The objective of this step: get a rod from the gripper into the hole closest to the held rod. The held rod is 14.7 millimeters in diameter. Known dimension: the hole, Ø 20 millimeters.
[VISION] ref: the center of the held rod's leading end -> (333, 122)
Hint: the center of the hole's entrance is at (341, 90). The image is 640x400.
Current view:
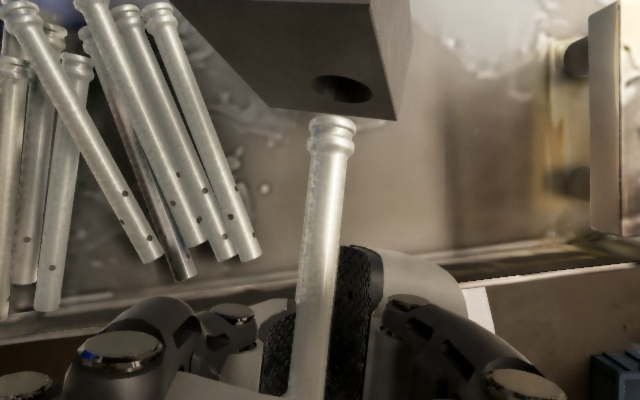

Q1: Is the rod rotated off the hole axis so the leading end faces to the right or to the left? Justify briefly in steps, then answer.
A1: Leading end at (333, 122)
50 mm back along its center line: (315, 284)
If it were straight, that would be at (298, 281)
The difference has a component of 17.1 px to the right
At about 3.37 px/mm, that's 17.1 / 3.37 = 5.1 mm
Its back end leans asin(5.1 / 50) = 6° that way, so its leading end points to the left
So: Left
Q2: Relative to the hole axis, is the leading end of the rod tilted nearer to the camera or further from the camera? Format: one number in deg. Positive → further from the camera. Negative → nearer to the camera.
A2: 1
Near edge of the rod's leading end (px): (334, 114)
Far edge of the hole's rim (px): (339, 101)
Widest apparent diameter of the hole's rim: 63 px
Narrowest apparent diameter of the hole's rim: 25 px
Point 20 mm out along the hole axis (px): (328, 149)
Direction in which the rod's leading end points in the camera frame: [0.11, -0.98, 0.15]
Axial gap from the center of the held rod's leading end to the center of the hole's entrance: 11.3 mm
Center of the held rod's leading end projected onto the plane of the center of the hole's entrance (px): (340, 89)
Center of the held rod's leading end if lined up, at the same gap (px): (334, 123)
